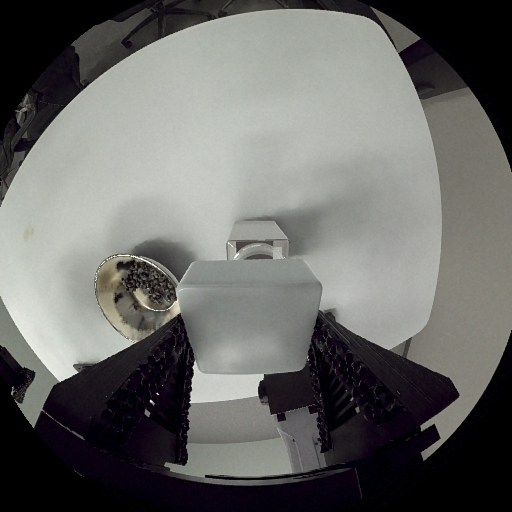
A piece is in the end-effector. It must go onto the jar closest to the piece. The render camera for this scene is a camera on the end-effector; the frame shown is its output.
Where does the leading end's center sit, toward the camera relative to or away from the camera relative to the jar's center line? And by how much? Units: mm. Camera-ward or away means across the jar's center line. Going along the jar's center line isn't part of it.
Toward, 12.6 mm

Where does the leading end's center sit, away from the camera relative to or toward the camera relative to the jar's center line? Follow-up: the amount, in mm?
Toward, 12.6 mm

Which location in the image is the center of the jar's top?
(260, 279)

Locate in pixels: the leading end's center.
(249, 308)

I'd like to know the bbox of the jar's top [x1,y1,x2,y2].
[229, 250, 289, 304]

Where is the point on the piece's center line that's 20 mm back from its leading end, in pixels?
(250, 334)

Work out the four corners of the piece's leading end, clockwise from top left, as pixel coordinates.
(188, 260), (308, 258), (296, 341), (205, 344)

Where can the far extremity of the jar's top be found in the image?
(261, 304)

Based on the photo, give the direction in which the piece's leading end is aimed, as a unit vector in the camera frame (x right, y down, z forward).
[-0.05, -0.37, 0.93]

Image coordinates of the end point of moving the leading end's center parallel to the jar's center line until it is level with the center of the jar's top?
(248, 266)

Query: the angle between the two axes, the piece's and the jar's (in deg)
1.8°
